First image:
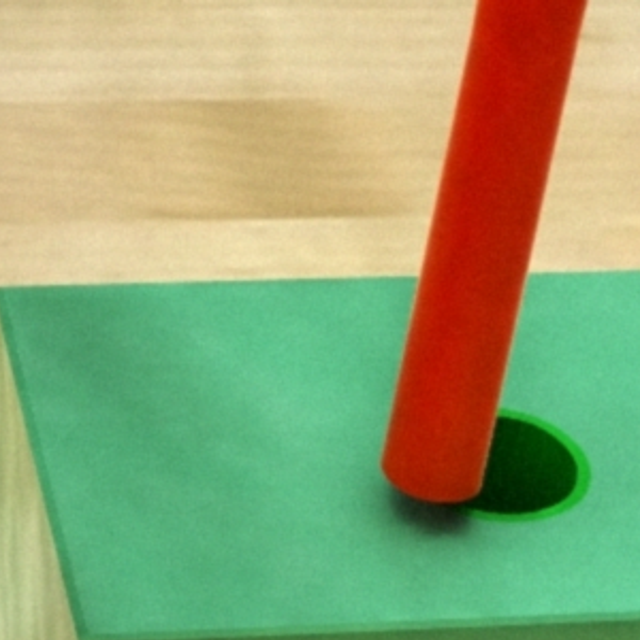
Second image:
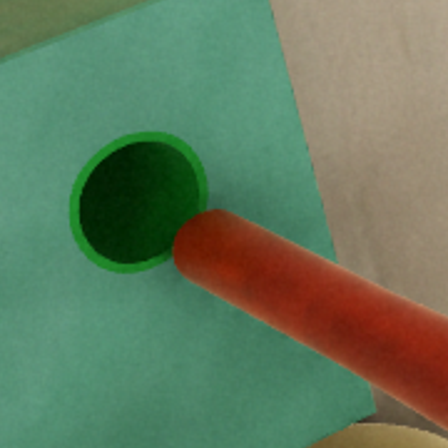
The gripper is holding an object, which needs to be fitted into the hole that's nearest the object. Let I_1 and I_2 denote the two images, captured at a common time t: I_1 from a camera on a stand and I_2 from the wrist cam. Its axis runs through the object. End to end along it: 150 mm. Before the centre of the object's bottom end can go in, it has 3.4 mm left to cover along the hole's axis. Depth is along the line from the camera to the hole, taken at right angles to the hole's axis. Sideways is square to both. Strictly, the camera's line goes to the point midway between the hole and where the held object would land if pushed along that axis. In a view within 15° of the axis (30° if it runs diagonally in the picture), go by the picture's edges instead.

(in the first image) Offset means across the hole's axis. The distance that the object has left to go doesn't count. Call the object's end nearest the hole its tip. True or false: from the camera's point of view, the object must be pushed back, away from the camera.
True
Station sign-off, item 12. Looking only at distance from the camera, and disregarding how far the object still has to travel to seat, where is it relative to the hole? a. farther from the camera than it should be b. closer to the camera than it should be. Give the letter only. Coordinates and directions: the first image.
b
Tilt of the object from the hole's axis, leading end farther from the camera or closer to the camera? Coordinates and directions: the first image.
closer
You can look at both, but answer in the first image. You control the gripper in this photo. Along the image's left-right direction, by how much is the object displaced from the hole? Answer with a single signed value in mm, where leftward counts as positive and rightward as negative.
+5.7 mm
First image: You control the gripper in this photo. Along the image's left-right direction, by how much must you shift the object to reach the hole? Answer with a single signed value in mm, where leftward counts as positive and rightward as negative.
-5.7 mm
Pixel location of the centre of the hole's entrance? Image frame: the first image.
[495, 463]
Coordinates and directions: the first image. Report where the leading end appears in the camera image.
[430, 473]
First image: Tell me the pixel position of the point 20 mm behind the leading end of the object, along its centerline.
[472, 279]
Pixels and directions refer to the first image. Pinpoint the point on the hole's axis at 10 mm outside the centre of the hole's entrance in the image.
[507, 372]
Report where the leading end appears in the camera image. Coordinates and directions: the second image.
[211, 246]
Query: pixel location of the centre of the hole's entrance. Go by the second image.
[139, 202]
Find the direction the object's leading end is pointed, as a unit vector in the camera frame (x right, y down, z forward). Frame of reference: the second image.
[-0.48, -0.21, 0.85]
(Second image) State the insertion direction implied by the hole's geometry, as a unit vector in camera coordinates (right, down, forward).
[-0.55, -0.28, 0.79]
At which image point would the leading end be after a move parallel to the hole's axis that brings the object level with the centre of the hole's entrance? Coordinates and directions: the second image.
[198, 239]
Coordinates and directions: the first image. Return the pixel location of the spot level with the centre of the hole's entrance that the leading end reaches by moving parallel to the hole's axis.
[427, 504]
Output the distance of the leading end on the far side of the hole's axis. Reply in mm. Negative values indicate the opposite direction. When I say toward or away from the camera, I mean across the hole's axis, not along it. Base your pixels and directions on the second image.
9.6
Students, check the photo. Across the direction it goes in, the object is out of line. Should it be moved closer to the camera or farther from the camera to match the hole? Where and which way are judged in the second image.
Closer
